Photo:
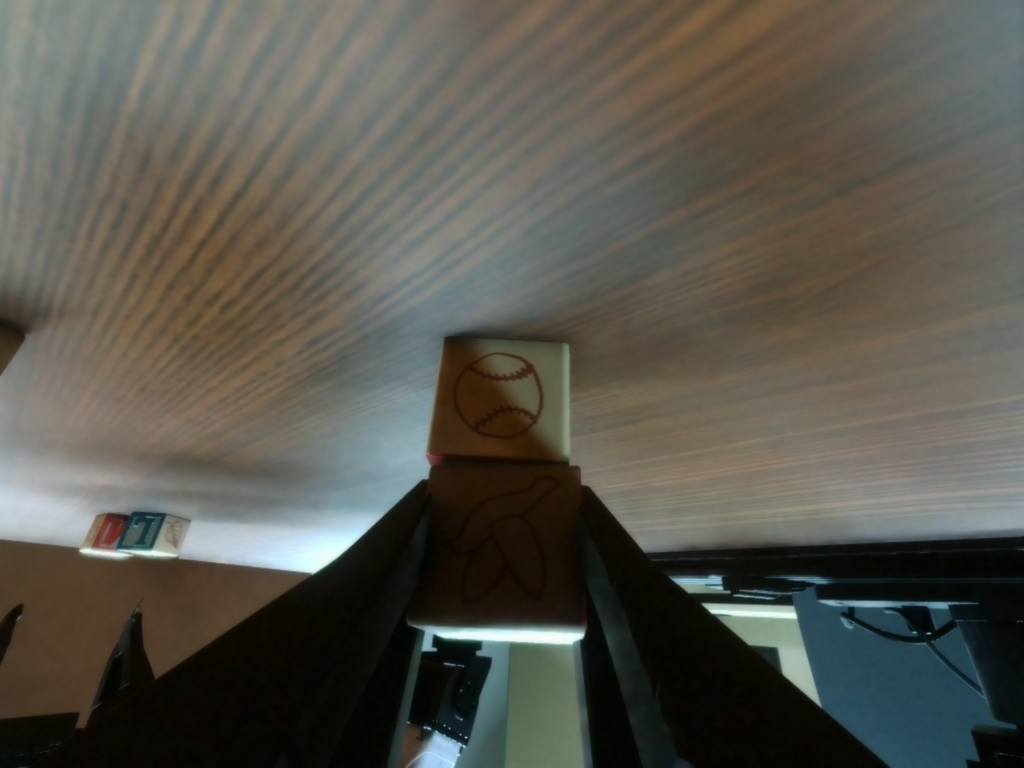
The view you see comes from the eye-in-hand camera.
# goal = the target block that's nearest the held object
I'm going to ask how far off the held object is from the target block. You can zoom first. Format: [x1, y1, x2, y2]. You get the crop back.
[340, 360, 680, 700]
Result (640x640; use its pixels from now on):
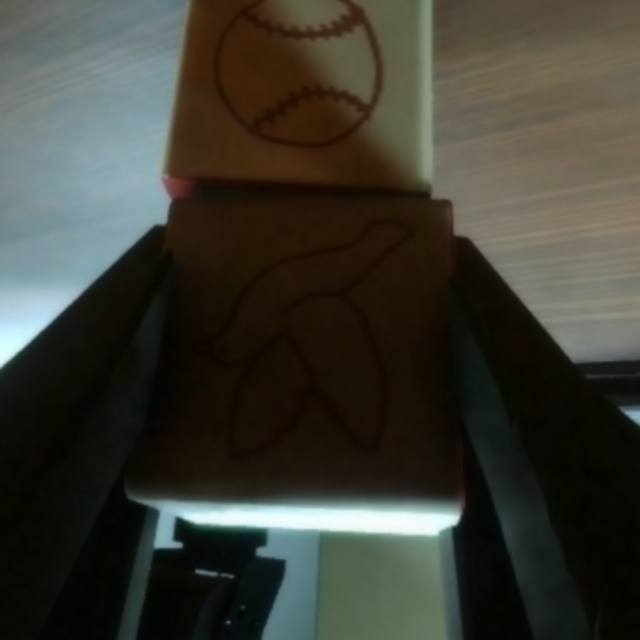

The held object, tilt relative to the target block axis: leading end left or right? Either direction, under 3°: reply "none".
none

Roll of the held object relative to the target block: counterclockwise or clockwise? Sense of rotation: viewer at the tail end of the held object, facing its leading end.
Counterclockwise

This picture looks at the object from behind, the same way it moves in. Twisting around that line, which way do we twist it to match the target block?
Clockwise.

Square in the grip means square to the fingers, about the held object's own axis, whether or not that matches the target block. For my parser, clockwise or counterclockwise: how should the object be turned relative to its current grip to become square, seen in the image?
clockwise

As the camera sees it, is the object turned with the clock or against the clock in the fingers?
against

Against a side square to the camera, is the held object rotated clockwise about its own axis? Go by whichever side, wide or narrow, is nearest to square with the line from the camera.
No

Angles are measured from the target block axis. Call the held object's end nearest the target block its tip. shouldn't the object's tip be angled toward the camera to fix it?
yes

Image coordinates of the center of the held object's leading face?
(322,241)

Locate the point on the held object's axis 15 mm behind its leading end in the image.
(315,370)

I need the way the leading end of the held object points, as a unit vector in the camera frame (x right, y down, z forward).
[0.05, -0.83, 0.55]

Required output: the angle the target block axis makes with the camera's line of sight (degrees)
74.5

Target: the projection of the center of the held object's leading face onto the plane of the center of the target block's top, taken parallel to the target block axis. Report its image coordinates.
(323,224)
